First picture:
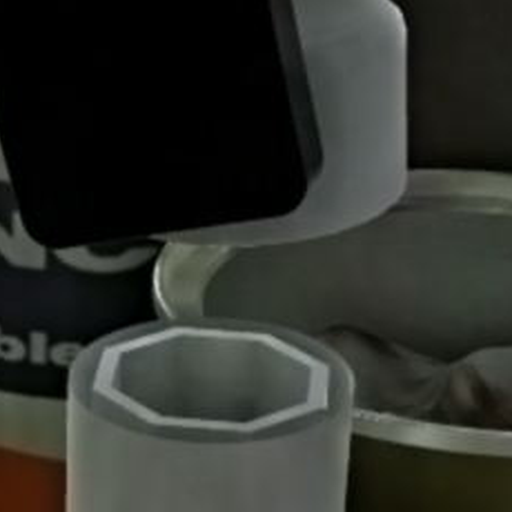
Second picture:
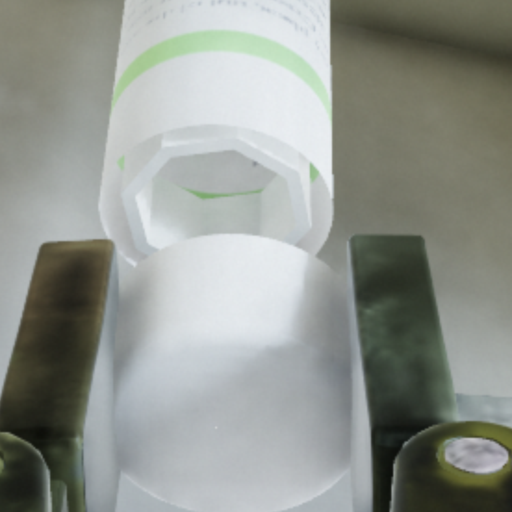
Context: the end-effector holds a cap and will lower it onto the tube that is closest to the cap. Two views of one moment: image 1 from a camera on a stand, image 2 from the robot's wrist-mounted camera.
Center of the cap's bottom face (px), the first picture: (251, 188)
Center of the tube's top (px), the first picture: (211, 376)
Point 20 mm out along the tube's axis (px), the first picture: (223, 137)
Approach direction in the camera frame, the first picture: [-0.02, 0.88, 0.47]
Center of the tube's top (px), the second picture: (215, 211)
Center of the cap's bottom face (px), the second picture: (235, 331)
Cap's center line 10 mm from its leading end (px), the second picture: (232, 400)
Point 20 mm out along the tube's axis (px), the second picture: (211, 351)
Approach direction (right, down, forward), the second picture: [0.03, -0.60, 0.80]
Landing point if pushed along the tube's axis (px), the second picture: (237, 225)
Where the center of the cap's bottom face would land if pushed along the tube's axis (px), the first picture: (241, 369)
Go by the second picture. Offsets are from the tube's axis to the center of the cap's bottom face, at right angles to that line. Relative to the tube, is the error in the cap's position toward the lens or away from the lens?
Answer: Away from the lens
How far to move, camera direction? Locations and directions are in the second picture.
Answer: 1.8 mm toward the camera.
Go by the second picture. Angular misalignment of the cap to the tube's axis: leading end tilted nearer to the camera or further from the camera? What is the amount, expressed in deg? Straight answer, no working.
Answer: Further, 4.9°
